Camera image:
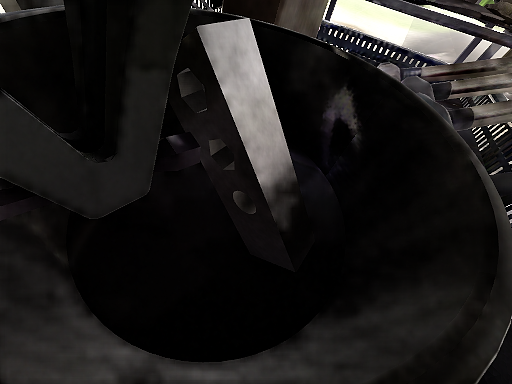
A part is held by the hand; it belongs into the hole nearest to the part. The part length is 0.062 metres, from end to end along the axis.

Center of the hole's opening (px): x=221, y=155
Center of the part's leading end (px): x=190, y=148
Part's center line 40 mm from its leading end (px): x=30, y=196
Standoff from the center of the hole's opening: 9 mm
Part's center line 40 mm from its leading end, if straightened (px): x=57, y=226
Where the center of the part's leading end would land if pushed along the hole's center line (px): x=209, y=136
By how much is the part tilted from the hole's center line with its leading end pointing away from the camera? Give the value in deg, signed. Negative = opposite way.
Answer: 6.5
